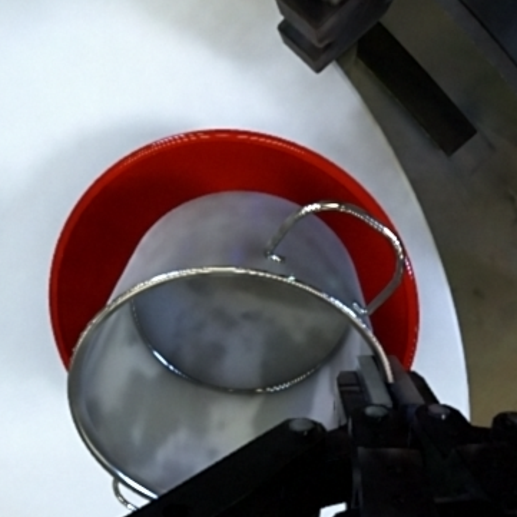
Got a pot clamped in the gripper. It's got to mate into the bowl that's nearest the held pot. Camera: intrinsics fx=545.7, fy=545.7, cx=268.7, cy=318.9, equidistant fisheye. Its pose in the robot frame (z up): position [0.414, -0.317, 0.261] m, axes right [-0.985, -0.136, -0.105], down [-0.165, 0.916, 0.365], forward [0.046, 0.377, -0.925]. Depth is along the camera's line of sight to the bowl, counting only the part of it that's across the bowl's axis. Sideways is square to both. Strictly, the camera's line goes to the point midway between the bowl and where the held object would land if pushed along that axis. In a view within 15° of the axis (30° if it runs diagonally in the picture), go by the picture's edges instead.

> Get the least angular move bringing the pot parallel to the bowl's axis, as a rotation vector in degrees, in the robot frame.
[9, 7, 0]
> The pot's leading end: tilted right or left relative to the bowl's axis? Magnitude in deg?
9 degrees left
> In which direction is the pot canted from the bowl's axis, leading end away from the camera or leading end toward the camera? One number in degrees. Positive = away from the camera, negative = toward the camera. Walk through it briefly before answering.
If it were straight, the pot would be seen about 22° from end-on
It's seen about 29° from end-on
Its rear end leans 29 - 22 = 7° away from the camera, so its leading end points toward the camera
Final answer: -7
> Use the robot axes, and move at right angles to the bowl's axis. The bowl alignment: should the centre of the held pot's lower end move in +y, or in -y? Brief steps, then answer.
Move right ≈ -2.1 mm, along [-0.96, 0.29, 0.00]
Move away from the camera ≈ 18.4 mm, along [0.29, 0.96, 0.00]
y: -2.1 × 0.29 + 18.4 × 0.96 = 17.1 mm
Final answer: +y
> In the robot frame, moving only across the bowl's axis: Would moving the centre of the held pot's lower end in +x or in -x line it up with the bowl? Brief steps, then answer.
Move right ≈ -2.1 mm, along [-0.96, 0.29, 0.00]
Move away from the camera ≈ 18.4 mm, along [0.29, 0.96, 0.00]
x: -2.1 × -0.96 + 18.4 × 0.29 = 7.4 mm
Final answer: +x
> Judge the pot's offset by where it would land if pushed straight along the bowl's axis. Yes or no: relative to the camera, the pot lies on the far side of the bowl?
No
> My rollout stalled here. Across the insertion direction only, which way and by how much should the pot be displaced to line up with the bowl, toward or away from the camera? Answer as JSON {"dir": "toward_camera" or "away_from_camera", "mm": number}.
{"dir": "away_from_camera", "mm": 18.4}
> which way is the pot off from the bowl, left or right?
right
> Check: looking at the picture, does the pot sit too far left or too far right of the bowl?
Too far right
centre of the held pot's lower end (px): [241, 301]
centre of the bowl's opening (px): [223, 328]
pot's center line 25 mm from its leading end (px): [237, 336]
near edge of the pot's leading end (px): [291, 201]
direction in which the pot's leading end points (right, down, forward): [0.01, -0.52, 0.86]
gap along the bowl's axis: 10.1 mm
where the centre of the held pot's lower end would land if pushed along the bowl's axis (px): [245, 292]
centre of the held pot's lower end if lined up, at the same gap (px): [218, 338]
